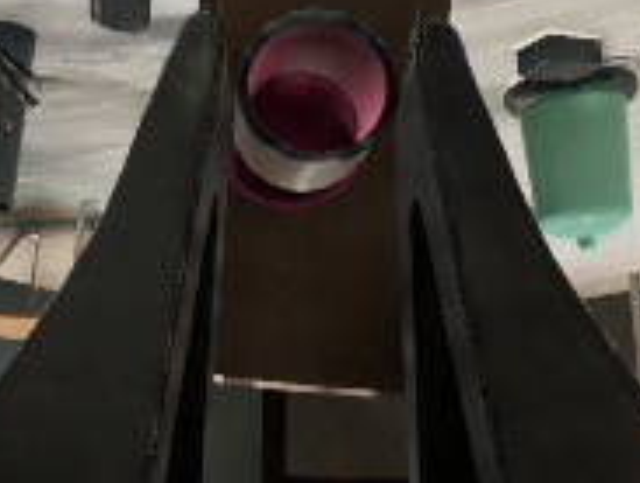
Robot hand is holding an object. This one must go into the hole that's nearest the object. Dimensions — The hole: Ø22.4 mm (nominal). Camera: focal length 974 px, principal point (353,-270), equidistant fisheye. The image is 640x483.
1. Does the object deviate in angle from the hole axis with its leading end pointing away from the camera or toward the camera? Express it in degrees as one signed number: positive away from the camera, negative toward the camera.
8
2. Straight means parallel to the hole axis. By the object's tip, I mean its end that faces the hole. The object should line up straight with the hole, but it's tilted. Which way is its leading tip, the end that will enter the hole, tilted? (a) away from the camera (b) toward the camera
a
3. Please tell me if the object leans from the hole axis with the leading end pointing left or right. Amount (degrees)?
left, 7°
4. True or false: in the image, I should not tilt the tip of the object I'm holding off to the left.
True
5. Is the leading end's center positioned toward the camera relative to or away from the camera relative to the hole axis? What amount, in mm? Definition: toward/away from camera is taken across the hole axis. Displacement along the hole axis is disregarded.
toward, 6.7 mm
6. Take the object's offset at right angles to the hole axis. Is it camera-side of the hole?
Yes.
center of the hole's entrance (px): (290,138)
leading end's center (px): (300,126)
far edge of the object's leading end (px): (285,63)
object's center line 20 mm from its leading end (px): (314,93)
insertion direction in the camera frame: [0.02, 0.65, 0.76]
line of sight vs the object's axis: 13°
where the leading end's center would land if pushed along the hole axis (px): (311,172)
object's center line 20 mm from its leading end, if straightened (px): (289,77)
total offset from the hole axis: 7.0 mm
